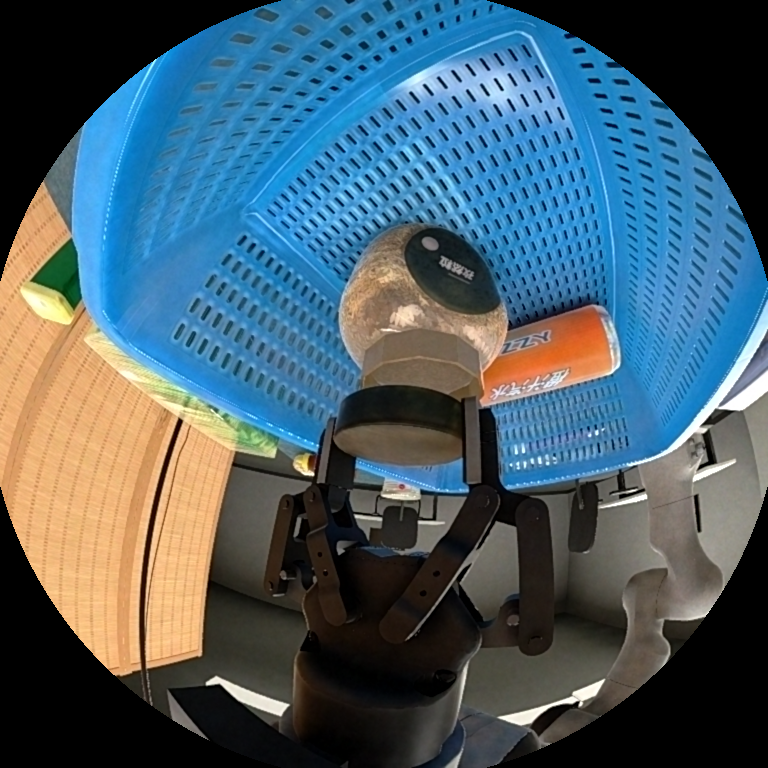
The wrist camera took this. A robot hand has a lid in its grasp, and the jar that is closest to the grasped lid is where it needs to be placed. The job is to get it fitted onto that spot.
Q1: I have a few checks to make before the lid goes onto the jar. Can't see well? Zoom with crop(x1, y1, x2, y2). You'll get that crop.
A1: crop(230, 210, 500, 480)
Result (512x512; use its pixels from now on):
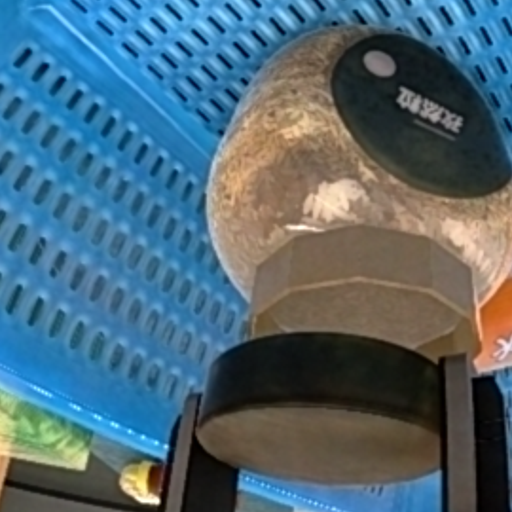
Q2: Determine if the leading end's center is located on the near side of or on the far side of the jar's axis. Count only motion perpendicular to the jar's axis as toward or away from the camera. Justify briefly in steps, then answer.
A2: Leading end at [329, 393], jar at [362, 349]
Gap along the axis ≈ 5.9 mm
Pushed straight on, it lands at [331, 373]
Its miss has a component of 26.1 px to the far side
Scale that way ≈ 1.77 px/mm
Offset = 26.1 / 1.77 = 14.7 mm
Answer: far side
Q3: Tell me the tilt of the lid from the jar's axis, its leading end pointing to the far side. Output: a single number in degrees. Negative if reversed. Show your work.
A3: If it were straight, the lid would be seen about 66° from end-on
It's seen about 66° from end-on
Its back end leans 66 - 66 = 0°
Answer: 0
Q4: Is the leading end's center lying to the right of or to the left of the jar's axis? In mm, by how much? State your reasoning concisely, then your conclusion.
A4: Leading end at [329, 393], jar at [362, 349]
Gap along the axis ≈ 5.9 mm
Pushed straight on, it lands at [331, 373]
Its miss has a component of 29.2 px left
Scale that way ≈ 3.88 px/mm
Offset = 29.2 / 3.88 = 7.5 mm
Answer: 7.5 mm left
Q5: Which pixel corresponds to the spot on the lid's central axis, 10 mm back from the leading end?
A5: [327, 428]
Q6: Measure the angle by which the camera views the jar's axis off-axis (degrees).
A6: 61
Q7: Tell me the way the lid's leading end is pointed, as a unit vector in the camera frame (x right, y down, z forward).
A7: [0.10, -0.85, 0.51]
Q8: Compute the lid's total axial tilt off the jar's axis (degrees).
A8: 1
